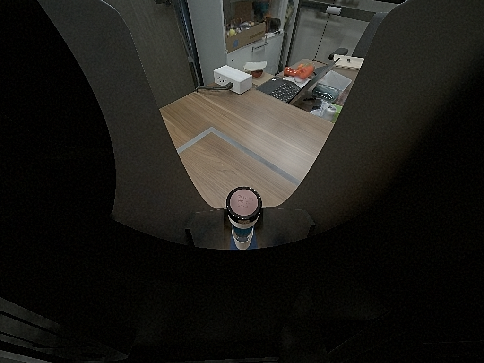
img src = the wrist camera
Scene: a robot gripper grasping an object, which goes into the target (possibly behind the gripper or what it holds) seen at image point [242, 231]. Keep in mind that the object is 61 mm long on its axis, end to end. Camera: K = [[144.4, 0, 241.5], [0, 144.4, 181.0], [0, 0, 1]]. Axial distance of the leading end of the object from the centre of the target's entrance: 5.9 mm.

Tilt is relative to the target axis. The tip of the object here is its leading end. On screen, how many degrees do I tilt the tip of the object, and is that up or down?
2°, down
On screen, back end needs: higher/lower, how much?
Higher, 2°
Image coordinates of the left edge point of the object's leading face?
[233, 228]
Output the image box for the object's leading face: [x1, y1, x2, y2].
[233, 218, 251, 237]
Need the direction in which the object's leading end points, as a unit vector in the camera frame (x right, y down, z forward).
[0.00, 0.50, 0.87]
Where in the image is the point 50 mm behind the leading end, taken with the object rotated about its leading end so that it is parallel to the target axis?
[242, 206]
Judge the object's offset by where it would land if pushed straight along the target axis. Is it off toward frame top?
Yes
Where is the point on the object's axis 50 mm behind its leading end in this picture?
[243, 208]
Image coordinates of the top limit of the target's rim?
[242, 221]
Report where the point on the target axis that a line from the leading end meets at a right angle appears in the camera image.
[242, 229]
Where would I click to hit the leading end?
[242, 228]
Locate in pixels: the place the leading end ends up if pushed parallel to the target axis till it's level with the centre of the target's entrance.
[242, 229]
